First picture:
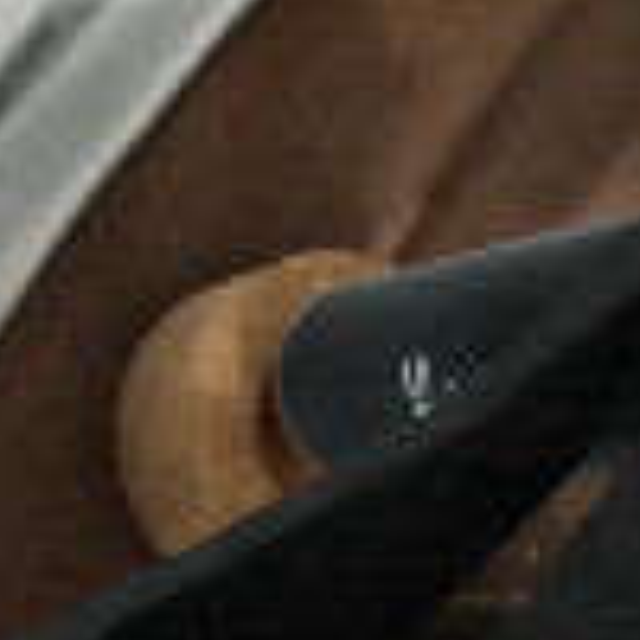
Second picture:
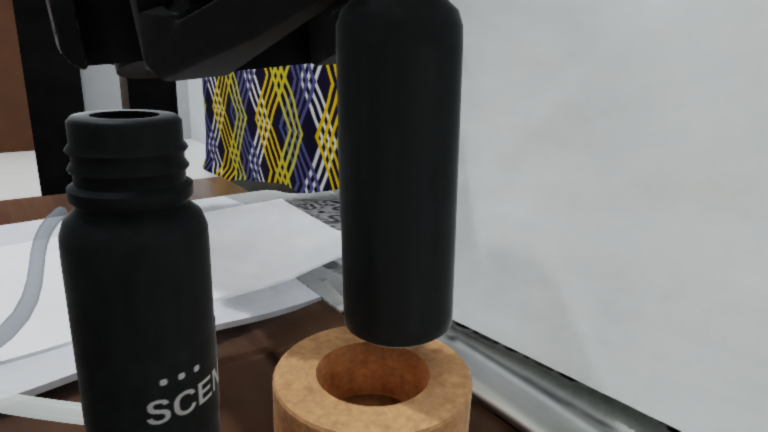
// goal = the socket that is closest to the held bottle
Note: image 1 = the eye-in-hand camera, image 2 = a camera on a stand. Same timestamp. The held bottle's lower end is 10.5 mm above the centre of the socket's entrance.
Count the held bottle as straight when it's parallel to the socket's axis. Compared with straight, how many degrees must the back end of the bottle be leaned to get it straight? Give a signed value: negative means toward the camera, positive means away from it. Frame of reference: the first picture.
-2°
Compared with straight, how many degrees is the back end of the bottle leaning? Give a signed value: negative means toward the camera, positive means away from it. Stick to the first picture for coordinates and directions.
+2°
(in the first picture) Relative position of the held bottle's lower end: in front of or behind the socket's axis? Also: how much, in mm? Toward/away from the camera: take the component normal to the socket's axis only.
In front, 3.1 mm
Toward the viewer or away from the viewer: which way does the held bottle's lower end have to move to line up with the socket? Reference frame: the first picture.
Away
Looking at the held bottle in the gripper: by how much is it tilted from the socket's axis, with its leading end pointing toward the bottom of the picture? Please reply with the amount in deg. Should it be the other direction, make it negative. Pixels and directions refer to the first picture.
-2
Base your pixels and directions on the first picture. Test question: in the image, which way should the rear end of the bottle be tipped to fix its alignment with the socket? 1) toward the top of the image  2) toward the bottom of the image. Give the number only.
1
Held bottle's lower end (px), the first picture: (359, 384)
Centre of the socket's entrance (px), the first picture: (350, 426)
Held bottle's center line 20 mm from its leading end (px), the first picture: (451, 373)
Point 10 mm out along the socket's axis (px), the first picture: (388, 420)
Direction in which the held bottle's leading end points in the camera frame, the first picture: [-0.55, 0.19, 0.82]
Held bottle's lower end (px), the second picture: (397, 323)
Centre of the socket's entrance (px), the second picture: (373, 370)
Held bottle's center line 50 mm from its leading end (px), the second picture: (398, 90)
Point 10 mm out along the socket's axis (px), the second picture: (374, 330)
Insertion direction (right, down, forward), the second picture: [-0.03, 0.96, 0.29]
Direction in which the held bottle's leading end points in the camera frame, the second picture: [0.00, 0.95, 0.31]
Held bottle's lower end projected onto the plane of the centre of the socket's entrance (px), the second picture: (395, 365)
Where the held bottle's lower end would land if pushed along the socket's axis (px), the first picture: (320, 392)
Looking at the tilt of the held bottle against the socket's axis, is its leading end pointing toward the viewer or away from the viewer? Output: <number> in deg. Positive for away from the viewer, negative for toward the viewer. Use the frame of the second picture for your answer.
1
